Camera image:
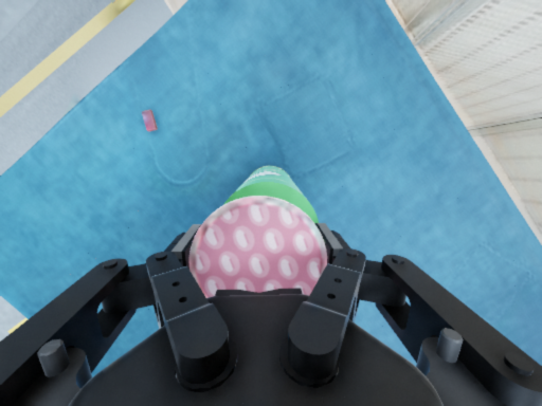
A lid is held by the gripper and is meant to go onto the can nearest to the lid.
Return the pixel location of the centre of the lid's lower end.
(259, 262)
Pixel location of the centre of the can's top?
(267, 234)
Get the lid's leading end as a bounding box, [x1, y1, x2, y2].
[191, 195, 325, 322]
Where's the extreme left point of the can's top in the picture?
(214, 231)
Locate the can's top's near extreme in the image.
(269, 181)
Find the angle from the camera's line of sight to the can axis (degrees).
17.2
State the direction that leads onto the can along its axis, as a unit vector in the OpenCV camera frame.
[-0.01, -0.17, 0.99]
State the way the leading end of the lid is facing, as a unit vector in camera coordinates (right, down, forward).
[-0.04, -0.16, 0.99]
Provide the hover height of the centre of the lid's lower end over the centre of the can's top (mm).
32
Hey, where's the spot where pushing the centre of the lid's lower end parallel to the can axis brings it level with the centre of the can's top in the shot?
(260, 241)
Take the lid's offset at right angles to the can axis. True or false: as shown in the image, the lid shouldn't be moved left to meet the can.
True
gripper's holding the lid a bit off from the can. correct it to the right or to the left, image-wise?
to the right
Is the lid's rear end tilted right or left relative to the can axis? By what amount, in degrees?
1.6° right
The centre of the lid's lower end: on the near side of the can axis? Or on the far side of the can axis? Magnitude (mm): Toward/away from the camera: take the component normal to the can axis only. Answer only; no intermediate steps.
5 mm to the far side
